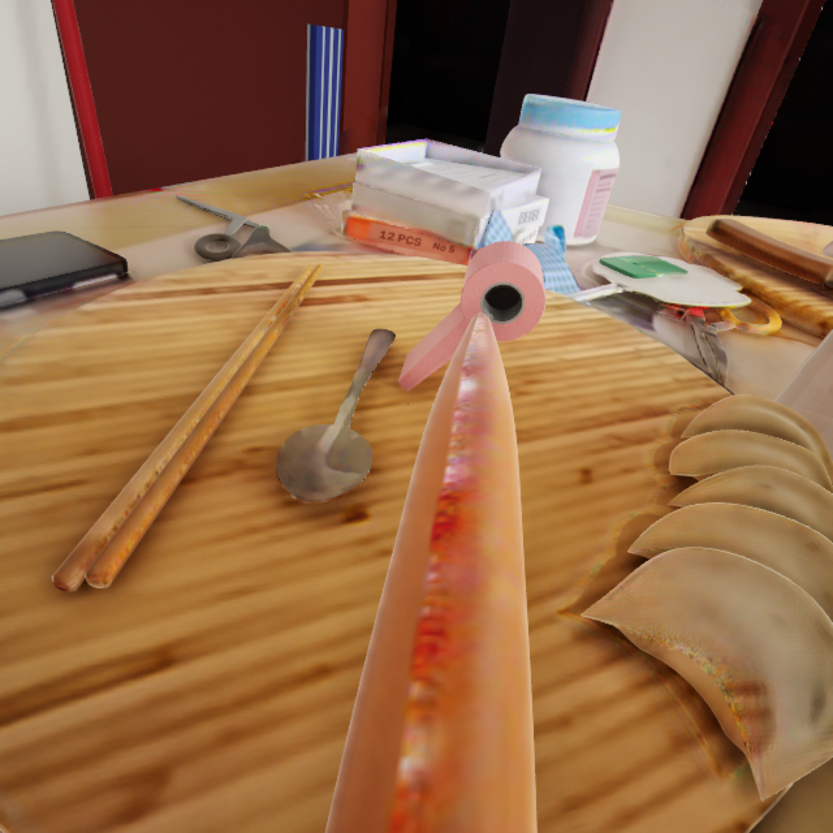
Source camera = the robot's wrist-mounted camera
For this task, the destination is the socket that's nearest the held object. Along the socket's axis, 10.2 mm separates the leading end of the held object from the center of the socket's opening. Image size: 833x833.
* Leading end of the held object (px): (481, 318)
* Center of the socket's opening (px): (502, 303)
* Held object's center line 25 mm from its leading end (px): (478, 346)
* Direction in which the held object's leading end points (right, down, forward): [0.14, -0.54, 0.83]
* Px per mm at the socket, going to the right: 2.5
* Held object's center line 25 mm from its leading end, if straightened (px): (478, 346)
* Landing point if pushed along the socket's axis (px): (482, 308)
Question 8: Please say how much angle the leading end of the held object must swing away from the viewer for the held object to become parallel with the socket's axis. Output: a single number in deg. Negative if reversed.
0
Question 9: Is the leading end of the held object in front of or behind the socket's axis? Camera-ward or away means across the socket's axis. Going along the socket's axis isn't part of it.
Behind
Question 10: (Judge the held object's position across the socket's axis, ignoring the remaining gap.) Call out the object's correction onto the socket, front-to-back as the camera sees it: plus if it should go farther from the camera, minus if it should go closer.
-2.5 mm
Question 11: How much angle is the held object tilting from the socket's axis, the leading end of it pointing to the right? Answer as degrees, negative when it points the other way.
0
